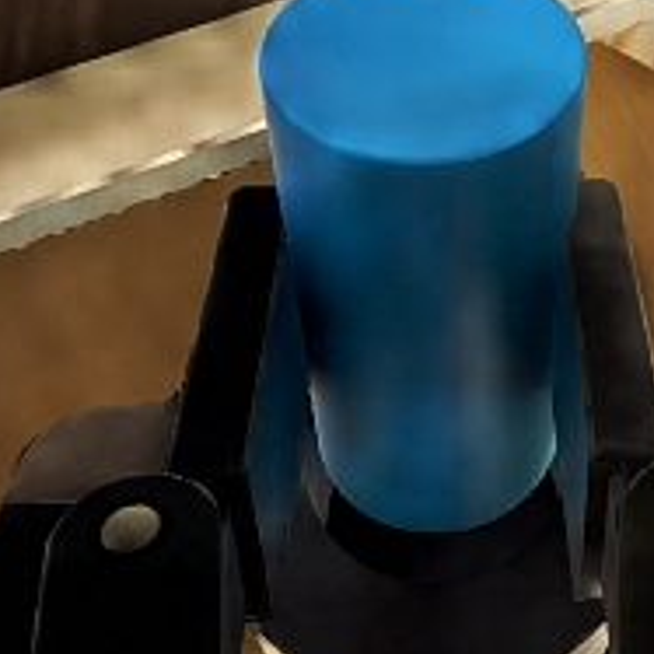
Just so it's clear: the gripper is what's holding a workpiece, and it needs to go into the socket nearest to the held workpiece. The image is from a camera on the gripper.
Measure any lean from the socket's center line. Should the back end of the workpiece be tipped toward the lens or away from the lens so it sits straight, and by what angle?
Toward the lens, 11°
